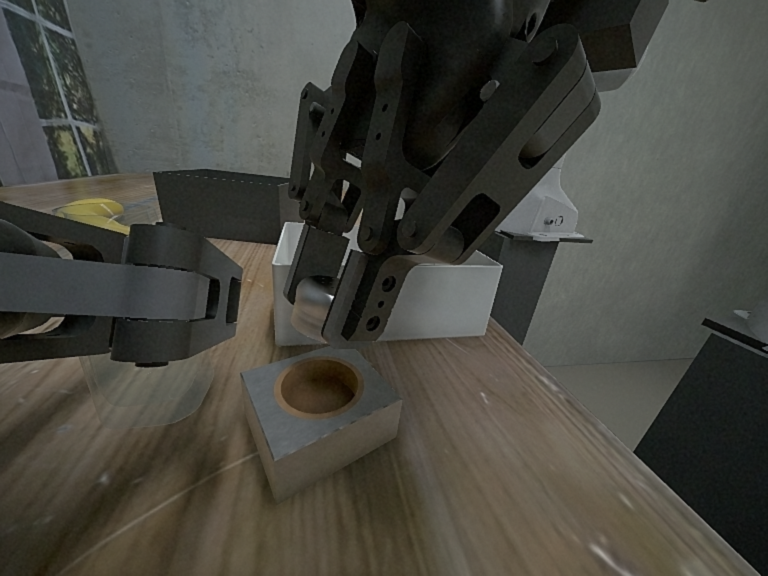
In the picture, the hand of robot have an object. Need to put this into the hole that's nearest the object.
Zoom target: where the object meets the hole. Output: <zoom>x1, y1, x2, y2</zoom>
<zoom>240, 270, 410, 440</zoom>
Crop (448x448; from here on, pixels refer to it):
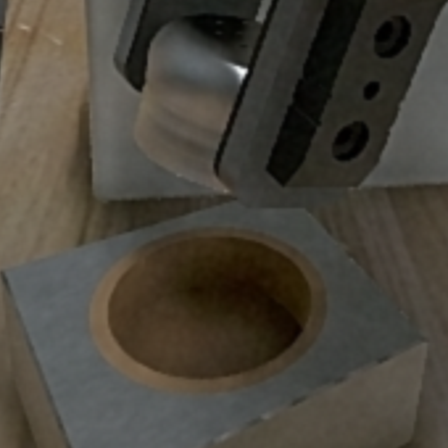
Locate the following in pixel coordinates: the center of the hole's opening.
(212, 299)
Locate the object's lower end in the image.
(231, 147)
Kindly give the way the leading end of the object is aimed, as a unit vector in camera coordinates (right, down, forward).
[-0.29, 0.93, 0.23]
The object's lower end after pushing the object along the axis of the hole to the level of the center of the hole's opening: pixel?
(228, 270)
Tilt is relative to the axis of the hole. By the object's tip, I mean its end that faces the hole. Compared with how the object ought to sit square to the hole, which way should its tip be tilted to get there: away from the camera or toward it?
Away from the camera
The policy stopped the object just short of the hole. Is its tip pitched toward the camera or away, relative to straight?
Its tip is pitched toward the camera.
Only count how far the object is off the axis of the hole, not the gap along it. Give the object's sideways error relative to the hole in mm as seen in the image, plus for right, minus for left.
+2.8 mm
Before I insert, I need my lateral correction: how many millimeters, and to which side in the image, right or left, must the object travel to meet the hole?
2.8 mm, left
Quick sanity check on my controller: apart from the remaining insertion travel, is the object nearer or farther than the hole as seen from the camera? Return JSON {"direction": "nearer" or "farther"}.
{"direction": "farther"}
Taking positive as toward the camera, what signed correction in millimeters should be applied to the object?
+7.6 mm
